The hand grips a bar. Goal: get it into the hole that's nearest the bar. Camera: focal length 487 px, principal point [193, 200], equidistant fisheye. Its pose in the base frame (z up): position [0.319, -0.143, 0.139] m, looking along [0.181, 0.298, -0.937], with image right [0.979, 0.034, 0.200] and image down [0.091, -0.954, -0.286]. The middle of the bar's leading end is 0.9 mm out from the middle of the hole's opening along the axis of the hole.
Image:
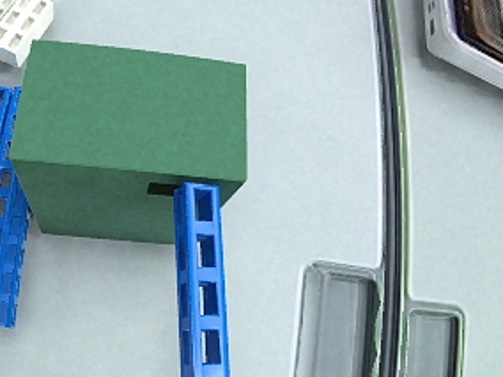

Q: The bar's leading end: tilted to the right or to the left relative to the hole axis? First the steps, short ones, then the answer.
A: Leading end at [195, 188]
30 mm back along its center line: [201, 304]
If it were straight, that would be at [191, 304]
The difference has a component of 9.7 px to the right
At about 4.08 px/mm, that's 9.7 / 4.08 = 2.4 mm
Its rear end leans asin(2.4 / 30) = 5° that way, so its leading end points to the left
Answer: left
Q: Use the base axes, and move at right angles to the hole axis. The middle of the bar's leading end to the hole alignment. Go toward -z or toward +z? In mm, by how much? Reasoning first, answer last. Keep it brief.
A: Move to the right ≈ -7.0 mm, along [0.99, 0.00, 0.17]
Move away from the viewer ≈ 5.6 mm, along [0.17, 0.00, -0.99]
z: -7.0 × 0.17 + 5.6 × -0.99 = -6.7 mm
Answer: 6.7 mm -z
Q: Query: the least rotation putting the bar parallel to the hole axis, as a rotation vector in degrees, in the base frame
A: [1, 0, -4]
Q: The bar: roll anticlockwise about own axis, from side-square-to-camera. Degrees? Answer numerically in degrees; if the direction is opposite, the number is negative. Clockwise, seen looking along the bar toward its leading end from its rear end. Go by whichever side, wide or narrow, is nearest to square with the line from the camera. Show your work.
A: Across its leading end, its midline runs from [178, 186] to [212, 189]
Square to the camera, that would run from [177, 189] to [214, 187]
So it's rolled about 27° clockwise
Answer: -27
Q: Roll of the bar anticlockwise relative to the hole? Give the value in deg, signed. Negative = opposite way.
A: -14
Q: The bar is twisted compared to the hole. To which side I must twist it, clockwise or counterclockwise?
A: Counterclockwise
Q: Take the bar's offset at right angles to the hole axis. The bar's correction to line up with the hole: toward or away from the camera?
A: Away
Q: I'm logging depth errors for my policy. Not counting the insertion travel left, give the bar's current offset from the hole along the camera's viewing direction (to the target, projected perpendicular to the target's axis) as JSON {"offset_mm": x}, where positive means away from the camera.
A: {"offset_mm": -5.6}
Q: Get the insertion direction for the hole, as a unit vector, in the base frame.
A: [0.00, 1.00, 0.00]
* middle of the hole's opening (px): [169, 190]
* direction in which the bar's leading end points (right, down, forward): [-0.05, -0.95, 0.30]
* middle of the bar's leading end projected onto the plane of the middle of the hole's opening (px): [196, 184]
